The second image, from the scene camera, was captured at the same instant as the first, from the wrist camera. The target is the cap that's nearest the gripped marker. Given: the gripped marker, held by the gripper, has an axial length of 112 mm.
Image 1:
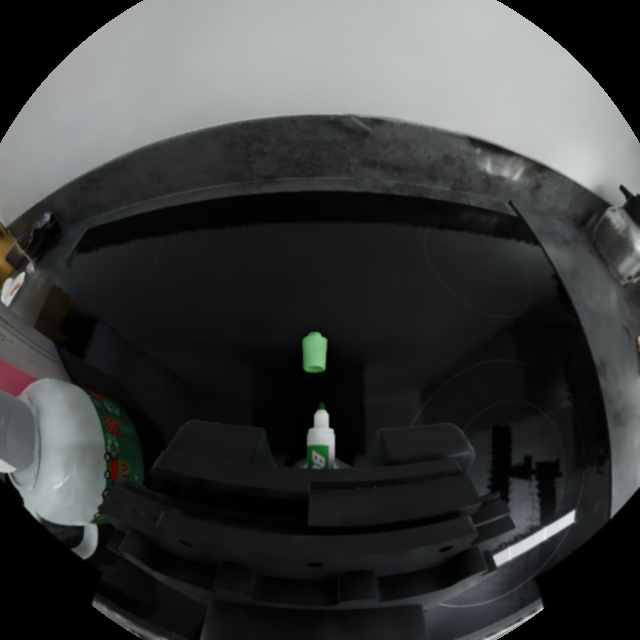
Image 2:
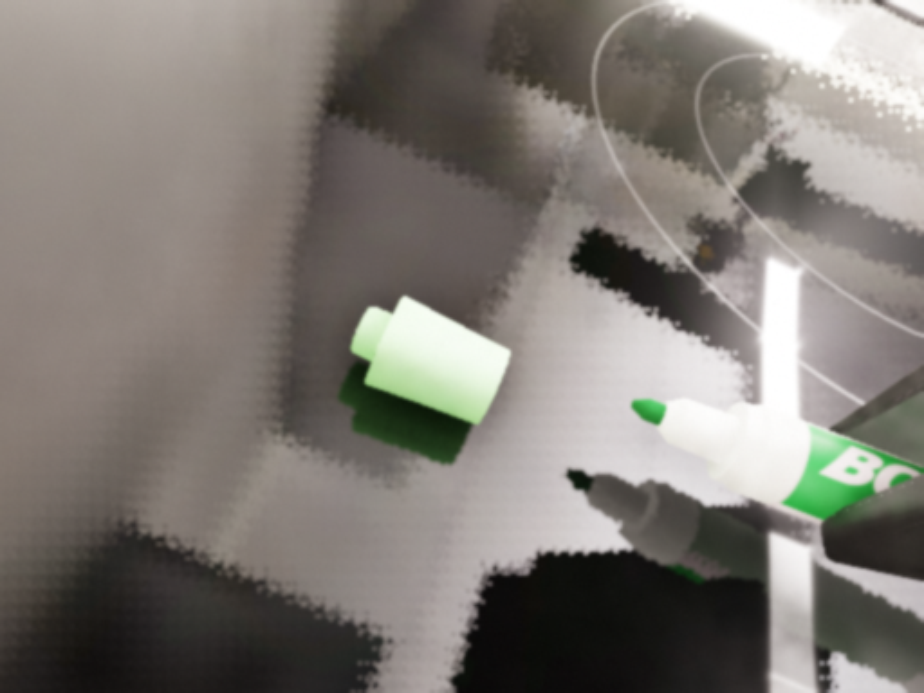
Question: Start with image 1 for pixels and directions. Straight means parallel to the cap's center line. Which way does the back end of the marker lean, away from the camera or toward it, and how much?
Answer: Toward the camera, 5.3 degrees.
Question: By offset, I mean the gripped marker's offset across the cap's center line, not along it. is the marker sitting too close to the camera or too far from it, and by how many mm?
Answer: too close to the camera, 6.3 mm
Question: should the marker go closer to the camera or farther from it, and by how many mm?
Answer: farther from the camera, 6.3 mm
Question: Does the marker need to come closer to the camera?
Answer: No.
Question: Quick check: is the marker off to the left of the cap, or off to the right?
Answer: It's off to the right.
